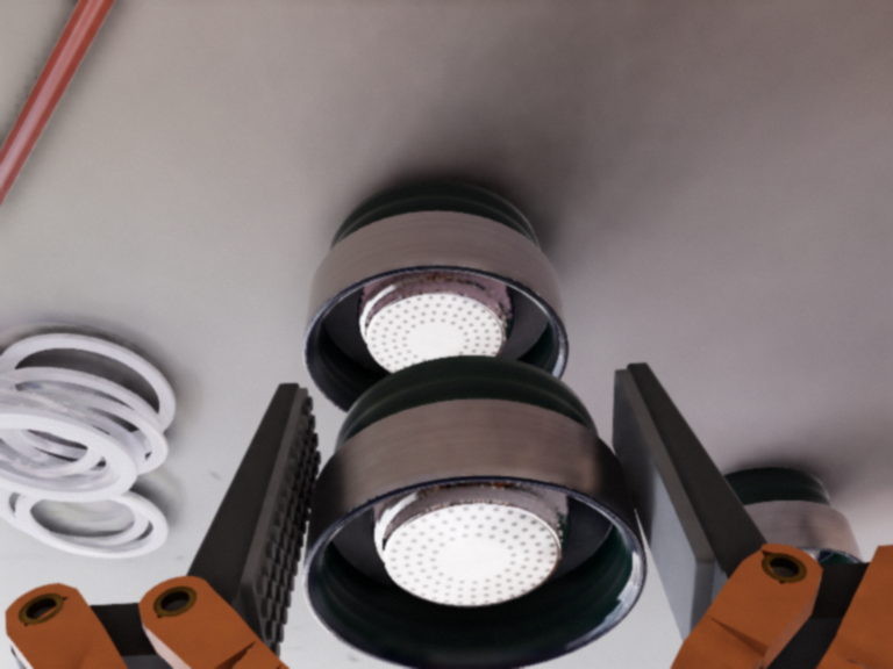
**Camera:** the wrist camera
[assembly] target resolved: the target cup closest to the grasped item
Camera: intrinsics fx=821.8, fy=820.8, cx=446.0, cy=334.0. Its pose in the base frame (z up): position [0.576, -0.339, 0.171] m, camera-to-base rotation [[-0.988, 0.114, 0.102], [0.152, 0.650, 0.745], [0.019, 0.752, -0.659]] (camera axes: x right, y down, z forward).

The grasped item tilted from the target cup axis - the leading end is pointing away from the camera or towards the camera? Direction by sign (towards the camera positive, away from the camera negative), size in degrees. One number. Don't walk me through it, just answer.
-9
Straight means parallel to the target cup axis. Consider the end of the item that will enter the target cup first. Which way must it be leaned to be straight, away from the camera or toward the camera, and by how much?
Toward the camera, 9°
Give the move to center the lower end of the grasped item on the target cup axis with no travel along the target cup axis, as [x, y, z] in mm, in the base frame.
[6.9, 0.7, 0.0]
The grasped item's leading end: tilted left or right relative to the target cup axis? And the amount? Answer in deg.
1° left
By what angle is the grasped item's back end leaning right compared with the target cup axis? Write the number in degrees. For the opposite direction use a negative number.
1
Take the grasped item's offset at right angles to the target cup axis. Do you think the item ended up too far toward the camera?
Yes
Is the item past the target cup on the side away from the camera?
No
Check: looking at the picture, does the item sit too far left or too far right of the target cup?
Too far right
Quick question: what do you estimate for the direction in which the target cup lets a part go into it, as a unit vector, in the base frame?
[0.00, 0.00, -1.00]
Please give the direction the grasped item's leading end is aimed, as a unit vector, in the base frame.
[0.03, 0.15, -0.99]
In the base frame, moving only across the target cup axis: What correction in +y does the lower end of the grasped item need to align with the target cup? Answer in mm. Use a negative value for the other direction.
1
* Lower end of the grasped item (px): [466, 449]
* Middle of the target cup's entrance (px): [436, 361]
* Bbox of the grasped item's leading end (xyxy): [338, 353, 593, 527]
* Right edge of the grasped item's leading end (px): [593, 444]
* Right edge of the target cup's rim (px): [562, 357]
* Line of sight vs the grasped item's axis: 48°
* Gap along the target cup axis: 28 mm
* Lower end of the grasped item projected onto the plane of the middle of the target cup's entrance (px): [462, 356]
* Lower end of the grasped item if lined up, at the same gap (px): [437, 453]
